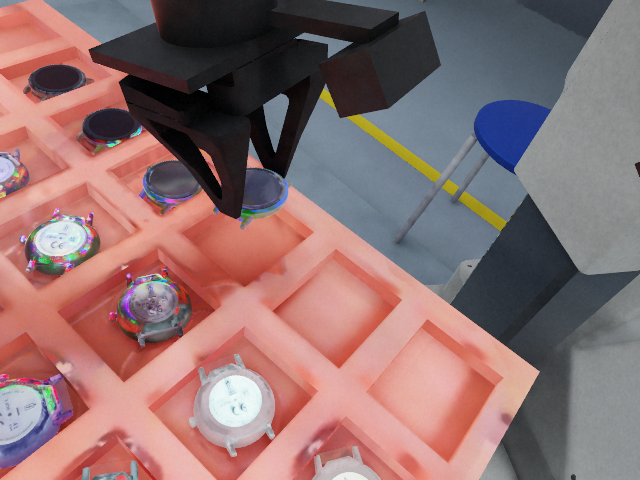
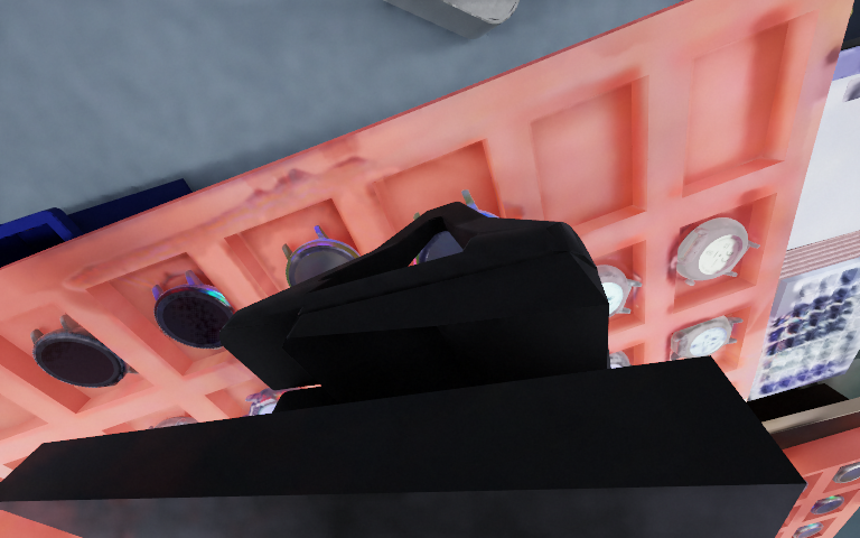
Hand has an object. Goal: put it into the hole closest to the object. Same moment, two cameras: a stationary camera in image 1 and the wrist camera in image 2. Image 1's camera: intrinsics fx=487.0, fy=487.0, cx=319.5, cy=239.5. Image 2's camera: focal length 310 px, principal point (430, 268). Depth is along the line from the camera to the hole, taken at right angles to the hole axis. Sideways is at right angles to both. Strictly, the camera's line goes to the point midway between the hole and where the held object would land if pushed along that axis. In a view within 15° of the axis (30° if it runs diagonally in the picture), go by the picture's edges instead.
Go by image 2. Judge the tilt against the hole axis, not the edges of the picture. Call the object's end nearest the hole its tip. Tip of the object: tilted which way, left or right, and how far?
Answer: 7° to the right
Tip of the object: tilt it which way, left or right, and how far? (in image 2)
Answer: 7° to the left
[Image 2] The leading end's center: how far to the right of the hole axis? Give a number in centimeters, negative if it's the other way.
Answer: +0.07
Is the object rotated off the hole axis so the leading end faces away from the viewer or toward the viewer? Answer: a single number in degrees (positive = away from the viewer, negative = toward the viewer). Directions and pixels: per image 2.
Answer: 0
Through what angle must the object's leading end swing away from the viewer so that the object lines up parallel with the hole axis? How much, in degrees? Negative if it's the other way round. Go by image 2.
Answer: 0
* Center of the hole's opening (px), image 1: (250, 232)
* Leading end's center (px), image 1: (253, 200)
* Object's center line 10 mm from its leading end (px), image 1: (253, 188)
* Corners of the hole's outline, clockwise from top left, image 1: (180, 233), (254, 186), (314, 232), (244, 288)
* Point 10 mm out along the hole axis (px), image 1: (251, 222)
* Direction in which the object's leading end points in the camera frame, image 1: [-0.07, 0.69, 0.72]
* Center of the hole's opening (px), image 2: (449, 224)
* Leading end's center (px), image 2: (464, 250)
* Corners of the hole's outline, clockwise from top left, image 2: (369, 183), (488, 136), (516, 259), (419, 294)
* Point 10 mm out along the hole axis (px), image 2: (453, 231)
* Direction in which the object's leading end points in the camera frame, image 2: [-0.01, -0.53, 0.85]
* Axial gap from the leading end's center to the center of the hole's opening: 3.18 cm
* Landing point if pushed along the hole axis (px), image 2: (451, 224)
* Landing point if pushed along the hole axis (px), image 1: (250, 233)
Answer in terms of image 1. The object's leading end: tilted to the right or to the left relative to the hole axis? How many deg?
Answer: Right, 6 degrees
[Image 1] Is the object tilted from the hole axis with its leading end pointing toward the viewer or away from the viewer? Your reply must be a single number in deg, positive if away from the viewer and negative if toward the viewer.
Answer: -3
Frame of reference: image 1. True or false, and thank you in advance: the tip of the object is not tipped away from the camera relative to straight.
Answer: True
